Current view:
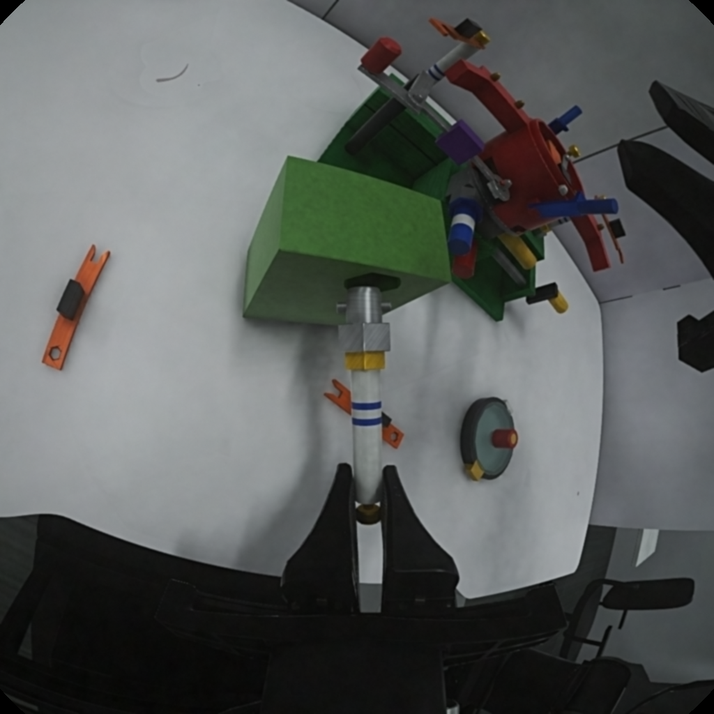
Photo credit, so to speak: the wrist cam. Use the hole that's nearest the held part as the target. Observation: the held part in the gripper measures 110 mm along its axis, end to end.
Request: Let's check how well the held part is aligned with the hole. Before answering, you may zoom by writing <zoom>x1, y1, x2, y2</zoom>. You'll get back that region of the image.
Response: <zoom>210, 160, 510, 460</zoom>
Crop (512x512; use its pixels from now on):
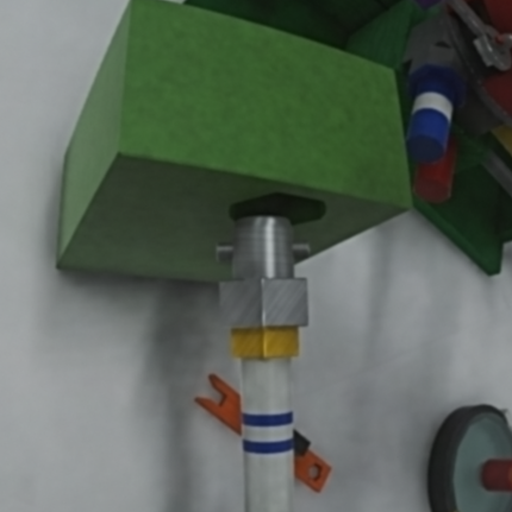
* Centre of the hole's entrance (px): (277, 211)
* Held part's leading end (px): (262, 220)
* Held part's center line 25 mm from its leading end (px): (264, 315)
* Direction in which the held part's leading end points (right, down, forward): [-0.03, -1.00, -0.02]
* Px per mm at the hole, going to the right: 3.8
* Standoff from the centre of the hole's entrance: 3 mm
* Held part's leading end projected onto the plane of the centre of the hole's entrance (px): (261, 210)

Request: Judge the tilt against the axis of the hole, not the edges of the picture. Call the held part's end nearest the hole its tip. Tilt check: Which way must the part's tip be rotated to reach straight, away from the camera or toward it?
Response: The tip must be rotated 10° away from the camera.

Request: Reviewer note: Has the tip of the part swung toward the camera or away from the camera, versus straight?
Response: The tip has swung 10° toward the camera.

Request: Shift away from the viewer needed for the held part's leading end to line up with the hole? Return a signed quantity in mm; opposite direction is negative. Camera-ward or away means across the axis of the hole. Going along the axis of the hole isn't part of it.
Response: +2

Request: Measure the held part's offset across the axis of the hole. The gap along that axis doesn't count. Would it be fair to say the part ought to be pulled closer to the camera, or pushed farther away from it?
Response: pushed

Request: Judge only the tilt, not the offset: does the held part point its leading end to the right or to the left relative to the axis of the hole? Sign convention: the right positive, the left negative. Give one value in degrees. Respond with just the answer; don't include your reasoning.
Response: 0
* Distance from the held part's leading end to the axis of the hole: 5 mm
